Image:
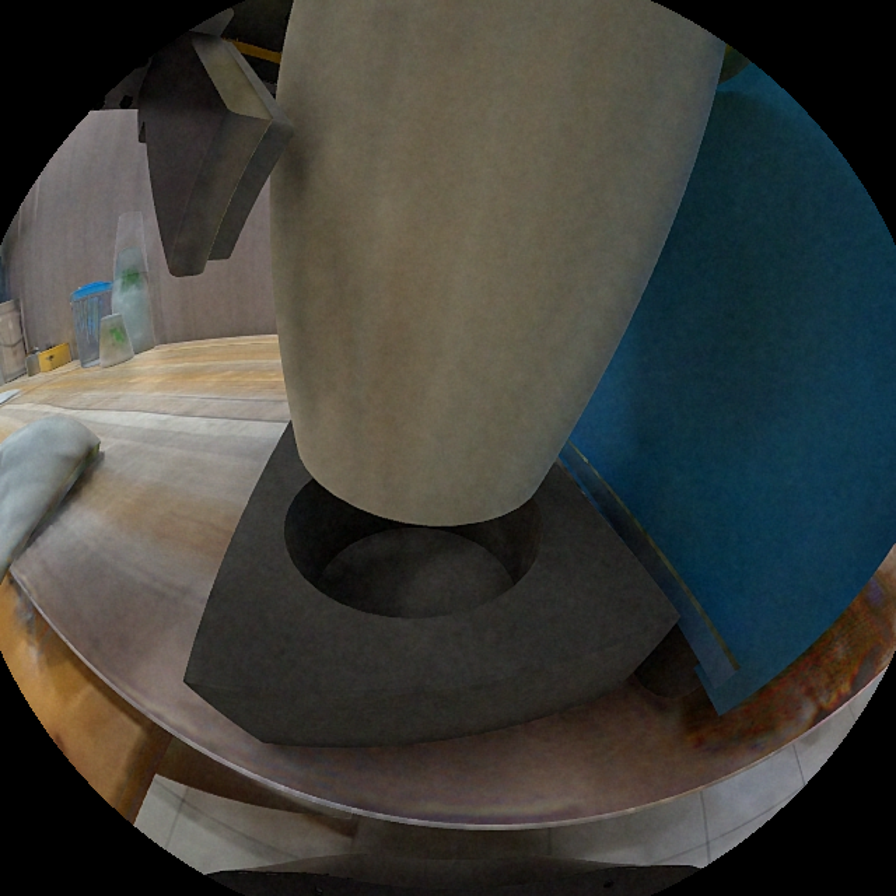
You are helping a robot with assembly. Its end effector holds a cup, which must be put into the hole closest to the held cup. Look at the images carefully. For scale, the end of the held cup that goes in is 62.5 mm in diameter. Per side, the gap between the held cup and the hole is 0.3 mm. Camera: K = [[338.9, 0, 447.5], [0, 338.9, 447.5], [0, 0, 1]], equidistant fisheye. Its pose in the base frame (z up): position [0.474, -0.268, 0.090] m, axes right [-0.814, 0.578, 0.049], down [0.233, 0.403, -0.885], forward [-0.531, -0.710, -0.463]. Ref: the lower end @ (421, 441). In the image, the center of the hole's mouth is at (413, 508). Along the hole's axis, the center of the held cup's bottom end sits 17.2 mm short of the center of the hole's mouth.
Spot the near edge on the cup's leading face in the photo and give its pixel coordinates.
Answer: (421, 531)
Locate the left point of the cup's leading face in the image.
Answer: (304, 427)
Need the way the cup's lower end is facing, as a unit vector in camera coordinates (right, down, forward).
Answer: [-0.18, 0.83, 0.53]
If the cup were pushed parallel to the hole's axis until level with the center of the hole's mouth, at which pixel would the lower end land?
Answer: (421, 503)
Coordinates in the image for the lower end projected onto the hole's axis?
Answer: (413, 445)
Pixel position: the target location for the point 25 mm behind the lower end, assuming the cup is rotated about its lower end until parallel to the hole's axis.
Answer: (424, 328)
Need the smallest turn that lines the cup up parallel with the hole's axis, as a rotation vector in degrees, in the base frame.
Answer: [9, 4, 0]
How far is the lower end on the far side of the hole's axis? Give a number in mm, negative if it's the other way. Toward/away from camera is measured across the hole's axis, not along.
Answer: +2.1
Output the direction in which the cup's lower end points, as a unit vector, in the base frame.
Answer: [0.06, -0.15, -0.99]
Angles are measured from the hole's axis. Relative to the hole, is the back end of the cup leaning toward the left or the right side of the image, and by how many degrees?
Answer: Toward the right side, 7 degrees
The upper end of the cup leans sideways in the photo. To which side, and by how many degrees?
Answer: Right, 7°
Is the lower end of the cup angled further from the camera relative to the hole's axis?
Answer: Yes
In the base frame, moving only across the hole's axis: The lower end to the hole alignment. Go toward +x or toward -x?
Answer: +x
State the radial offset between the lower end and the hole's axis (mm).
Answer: 2.8 mm
